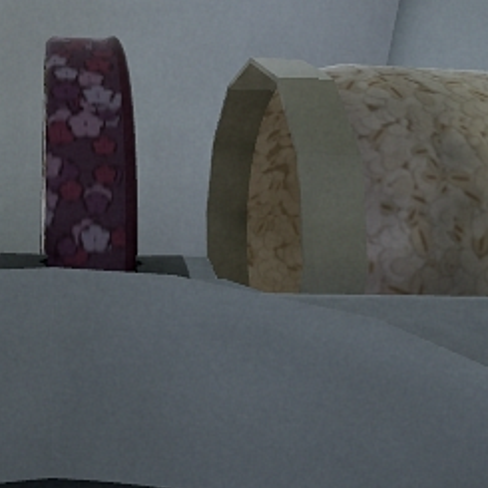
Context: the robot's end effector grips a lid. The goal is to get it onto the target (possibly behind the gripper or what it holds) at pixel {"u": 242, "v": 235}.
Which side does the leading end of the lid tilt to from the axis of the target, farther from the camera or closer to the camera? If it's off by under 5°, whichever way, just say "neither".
neither
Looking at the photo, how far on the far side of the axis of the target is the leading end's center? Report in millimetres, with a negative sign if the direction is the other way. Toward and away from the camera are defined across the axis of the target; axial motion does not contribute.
0.3
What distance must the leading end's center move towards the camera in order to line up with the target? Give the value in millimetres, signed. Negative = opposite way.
0.3
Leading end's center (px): (113, 235)
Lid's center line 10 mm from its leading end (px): (74, 235)
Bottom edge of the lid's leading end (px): (111, 440)
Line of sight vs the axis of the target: 74°
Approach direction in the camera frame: [0.98, 0.03, 0.19]
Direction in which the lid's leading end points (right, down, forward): [0.98, 0.02, 0.18]
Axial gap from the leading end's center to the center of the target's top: 35.1 mm
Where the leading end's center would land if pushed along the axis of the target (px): (242, 237)
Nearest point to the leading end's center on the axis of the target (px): (113, 233)
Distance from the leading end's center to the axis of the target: 0.6 mm
